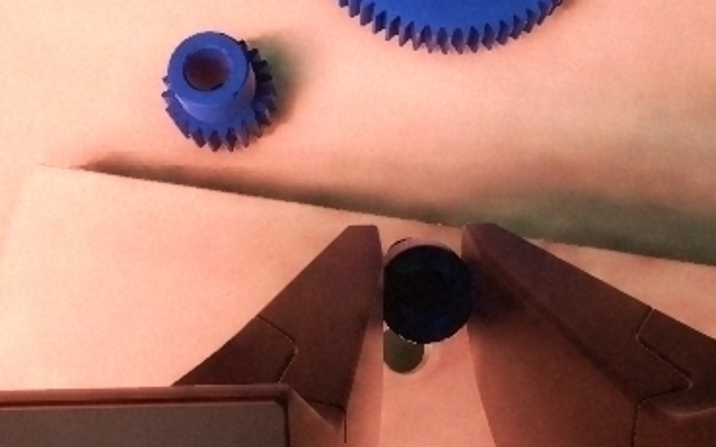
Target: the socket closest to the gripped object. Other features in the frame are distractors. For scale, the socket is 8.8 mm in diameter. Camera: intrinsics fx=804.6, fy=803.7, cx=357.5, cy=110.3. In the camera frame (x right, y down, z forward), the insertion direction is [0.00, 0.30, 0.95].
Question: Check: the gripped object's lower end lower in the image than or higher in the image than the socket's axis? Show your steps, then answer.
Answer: Leading end at [408, 262], socket at [405, 346]
Gap along the axis ≈ 16.5 mm
Pushed straight in, it lands at [403, 274]
Its miss has a component of 72.8 px toward the top of the picture
Scale that way ≈ 5.77 px/mm
Offset = 72.8 / 5.77 = 12.6 mm
So: Higher
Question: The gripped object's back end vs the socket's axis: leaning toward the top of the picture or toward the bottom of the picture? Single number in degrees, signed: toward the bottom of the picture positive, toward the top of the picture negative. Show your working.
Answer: Leading end at [408, 262]
20 mm back along its center line: [420, 284]
If it were straight, that would be at [417, 244]
The difference has a component of 38.5 px toward the bottom of the picture
At about 7.4 px/mm, that's 38.5 / 7.4 = 5.2 mm
Its back end leans asin(5.2 / 20) = 15° that way, so its leading end points toward the top of the picture
So: 15
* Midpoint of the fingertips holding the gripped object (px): [411, 261]
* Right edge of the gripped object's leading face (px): [434, 262]
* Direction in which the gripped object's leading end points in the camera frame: [-0.02, 0.04, 1.00]
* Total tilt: 15°
